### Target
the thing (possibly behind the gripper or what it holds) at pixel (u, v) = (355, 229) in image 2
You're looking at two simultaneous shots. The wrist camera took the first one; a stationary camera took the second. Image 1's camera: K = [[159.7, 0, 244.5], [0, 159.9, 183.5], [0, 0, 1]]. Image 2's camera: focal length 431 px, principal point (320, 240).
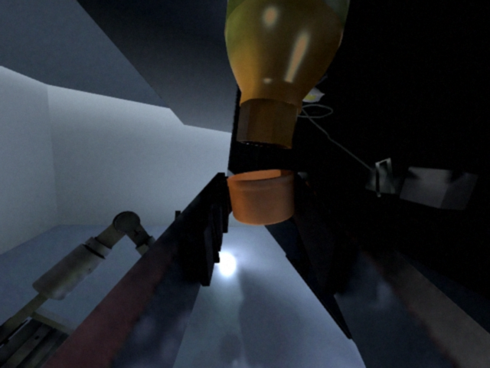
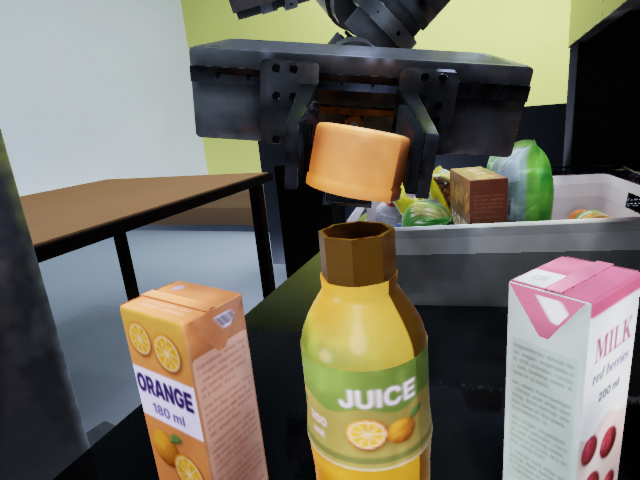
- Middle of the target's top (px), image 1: (264, 144)
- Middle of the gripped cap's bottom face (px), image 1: (259, 174)
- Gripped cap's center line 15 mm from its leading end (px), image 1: (262, 204)
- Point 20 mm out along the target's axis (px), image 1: (257, 187)
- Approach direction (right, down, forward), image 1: [0.14, -0.97, -0.18]
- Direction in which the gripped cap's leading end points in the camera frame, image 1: [-0.11, -0.98, -0.19]
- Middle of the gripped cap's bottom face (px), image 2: (352, 188)
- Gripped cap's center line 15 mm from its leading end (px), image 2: (361, 142)
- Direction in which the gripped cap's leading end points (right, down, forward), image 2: [-0.16, 0.94, 0.30]
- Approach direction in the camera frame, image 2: [0.09, 0.96, 0.27]
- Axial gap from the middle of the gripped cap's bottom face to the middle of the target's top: 13.8 mm
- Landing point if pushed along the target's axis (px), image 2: (355, 229)
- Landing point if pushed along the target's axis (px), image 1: (264, 144)

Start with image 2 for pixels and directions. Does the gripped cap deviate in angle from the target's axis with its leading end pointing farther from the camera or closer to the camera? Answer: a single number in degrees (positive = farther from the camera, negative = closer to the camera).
1

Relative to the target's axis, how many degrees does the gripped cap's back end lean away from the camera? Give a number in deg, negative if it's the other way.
-1

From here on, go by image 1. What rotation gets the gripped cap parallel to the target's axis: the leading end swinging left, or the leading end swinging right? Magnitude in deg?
Right, 14 degrees

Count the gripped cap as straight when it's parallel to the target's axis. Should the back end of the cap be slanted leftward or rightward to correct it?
It should be slanted leftward.
